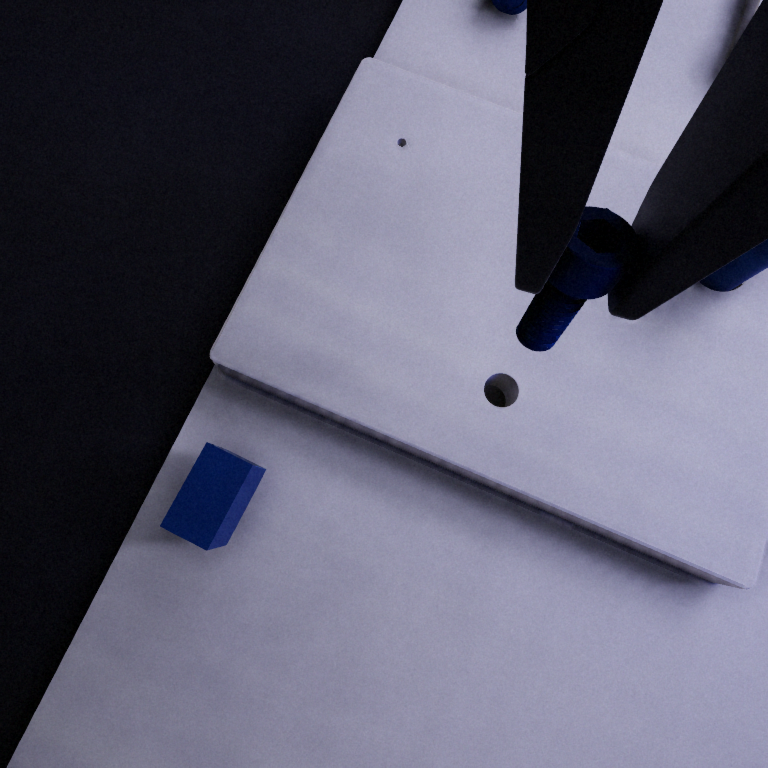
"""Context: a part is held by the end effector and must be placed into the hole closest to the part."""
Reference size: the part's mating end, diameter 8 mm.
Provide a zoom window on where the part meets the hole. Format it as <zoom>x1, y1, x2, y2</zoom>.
<zoom>390, 210, 620, 440</zoom>
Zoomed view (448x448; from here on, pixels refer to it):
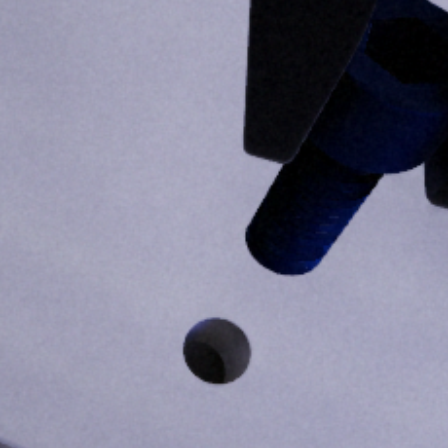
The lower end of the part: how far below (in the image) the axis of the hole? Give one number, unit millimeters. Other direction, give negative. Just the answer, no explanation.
-3.4
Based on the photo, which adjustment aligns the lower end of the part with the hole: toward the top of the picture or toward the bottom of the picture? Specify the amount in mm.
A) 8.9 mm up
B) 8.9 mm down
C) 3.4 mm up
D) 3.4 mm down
D
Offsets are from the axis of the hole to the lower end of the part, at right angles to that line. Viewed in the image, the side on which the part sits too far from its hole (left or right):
Left
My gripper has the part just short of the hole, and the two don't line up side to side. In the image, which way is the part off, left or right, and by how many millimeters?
Left, 1.4 mm
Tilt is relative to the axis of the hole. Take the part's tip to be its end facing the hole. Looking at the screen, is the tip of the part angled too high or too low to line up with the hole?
Too low
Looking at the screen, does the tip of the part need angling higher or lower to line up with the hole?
Higher
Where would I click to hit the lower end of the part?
(282, 245)
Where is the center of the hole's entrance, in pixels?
(216, 350)
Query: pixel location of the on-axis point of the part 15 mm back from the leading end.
(341, 155)
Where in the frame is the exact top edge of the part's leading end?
(276, 211)
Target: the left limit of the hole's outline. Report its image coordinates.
(183, 350)
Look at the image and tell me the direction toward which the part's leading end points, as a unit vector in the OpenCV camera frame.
[-0.10, 0.46, 0.88]
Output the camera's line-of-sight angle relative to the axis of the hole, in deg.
18°
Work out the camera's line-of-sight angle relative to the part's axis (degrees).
39°
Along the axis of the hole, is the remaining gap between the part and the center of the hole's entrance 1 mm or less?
no
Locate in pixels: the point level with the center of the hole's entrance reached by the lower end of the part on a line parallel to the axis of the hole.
(205, 326)
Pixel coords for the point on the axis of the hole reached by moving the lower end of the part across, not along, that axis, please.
(298, 277)
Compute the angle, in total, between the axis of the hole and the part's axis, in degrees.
15°
